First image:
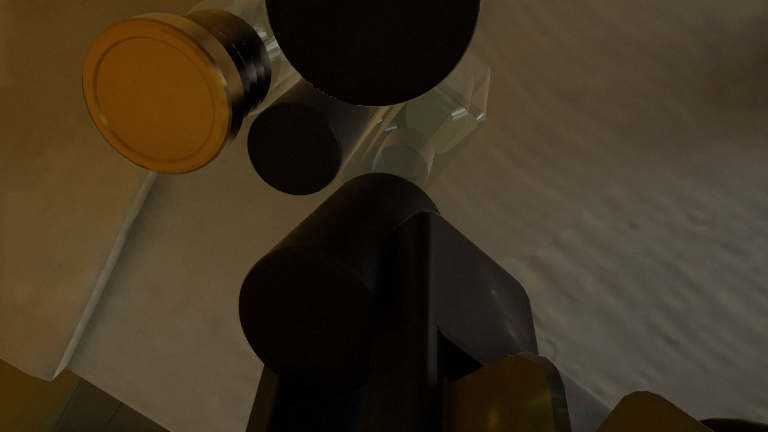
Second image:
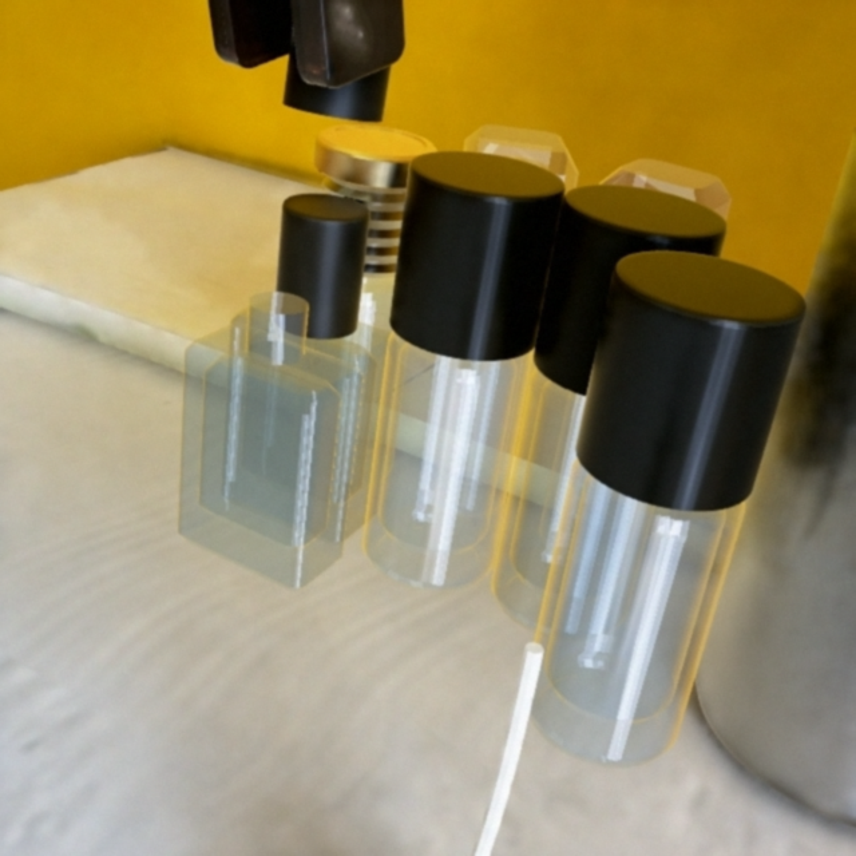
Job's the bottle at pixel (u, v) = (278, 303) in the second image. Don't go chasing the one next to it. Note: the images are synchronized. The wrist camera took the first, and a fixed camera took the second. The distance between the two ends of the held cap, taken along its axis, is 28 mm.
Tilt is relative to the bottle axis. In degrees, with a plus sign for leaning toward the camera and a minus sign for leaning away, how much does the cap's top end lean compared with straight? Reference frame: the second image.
-7.7°

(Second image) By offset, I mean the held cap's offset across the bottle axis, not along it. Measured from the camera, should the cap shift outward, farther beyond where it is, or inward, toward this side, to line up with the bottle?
Outward

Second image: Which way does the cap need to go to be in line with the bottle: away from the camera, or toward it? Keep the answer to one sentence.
It needs to go away from the camera.

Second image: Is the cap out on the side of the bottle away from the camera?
No

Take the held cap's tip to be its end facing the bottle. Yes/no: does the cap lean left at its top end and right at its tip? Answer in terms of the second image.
no

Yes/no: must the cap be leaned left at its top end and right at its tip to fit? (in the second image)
yes

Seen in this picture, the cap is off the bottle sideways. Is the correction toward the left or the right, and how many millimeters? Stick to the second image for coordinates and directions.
Toward the left, 7.4 mm
